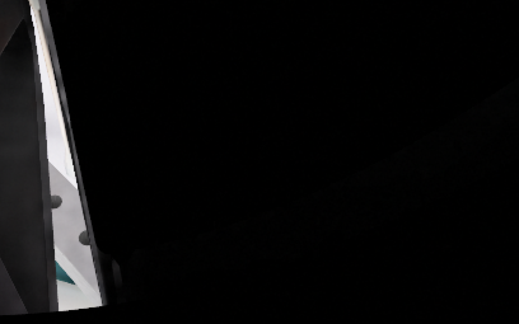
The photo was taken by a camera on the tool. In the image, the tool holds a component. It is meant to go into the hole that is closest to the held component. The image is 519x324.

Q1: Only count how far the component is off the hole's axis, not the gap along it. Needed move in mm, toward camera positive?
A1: 2.7 mm
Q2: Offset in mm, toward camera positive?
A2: -2.7 mm
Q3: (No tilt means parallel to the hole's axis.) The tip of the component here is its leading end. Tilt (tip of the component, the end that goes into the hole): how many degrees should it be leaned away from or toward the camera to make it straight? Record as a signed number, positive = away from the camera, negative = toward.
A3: -7.0°
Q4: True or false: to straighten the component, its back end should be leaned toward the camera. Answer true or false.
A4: false
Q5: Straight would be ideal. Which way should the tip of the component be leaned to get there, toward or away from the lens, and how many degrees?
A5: Toward the lens, 7.0°
